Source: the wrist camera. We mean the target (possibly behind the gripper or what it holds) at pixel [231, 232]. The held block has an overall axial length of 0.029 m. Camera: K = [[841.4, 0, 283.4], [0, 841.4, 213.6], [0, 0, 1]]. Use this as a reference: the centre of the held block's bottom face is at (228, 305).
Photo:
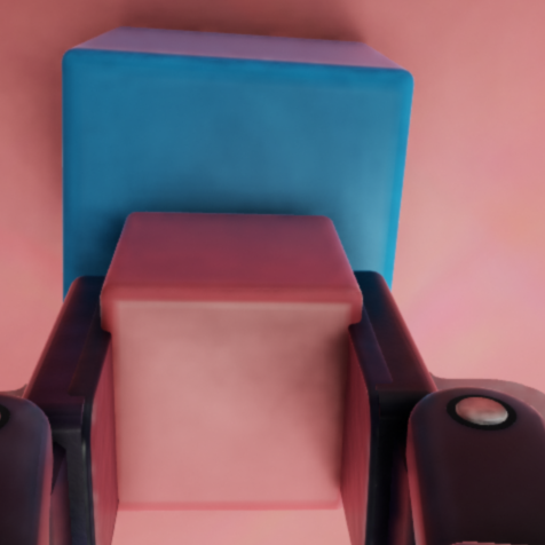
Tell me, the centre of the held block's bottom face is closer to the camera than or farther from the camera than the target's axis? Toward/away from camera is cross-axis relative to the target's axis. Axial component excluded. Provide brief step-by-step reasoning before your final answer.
Leading end at (228, 305), target at (231, 232)
Gap along the axis ≈ 2.6 mm
Pushed straight on, it lands at (228, 298)
Its miss has a component of 66.2 px farther from the camera
Scale that way ≈ 6.35 px/mm
Offset = 66.2 / 6.35 = 10.4 mm
So: Farther
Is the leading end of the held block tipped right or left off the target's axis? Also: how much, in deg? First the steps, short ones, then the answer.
Leading end at (228, 305)
20 mm back along its center line: (229, 369)
If it were straight, that would be at (224, 366)
The difference has a component of 4.9 px right
At about 8.05 px/mm, that's 4.9 / 8.05 = 0.6 mm
Its tail end leans asin(0.6 / 20) = 2° that way, so its leading end points left
So: 2° left
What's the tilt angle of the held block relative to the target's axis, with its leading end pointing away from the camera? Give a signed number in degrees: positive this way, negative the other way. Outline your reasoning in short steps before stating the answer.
If it were straight, the held block would be seen about 22° from end-on
It's seen about 24° from end-on
Its tail end leans 24 - 22 = 2° farther from the camera, so its leading end points closer to the camera
So: -2
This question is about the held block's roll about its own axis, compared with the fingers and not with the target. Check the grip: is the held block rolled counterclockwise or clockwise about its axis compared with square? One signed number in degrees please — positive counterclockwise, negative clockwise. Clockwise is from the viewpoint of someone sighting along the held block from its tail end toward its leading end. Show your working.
Across its leading end, its midline runs from (127, 303) to (326, 306)
Square in the fingers, that would run from (127, 306) to (326, 304)
So it's rolled about 1° clockwise
So: -1
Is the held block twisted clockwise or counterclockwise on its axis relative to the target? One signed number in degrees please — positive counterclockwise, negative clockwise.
1
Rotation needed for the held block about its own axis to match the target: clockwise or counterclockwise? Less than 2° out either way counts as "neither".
neither
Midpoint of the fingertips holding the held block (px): (229, 337)
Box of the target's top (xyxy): [59, 49, 417, 391]
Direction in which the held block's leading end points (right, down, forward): [-0.07, -0.30, 0.95]
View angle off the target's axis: 18°
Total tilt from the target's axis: 2°
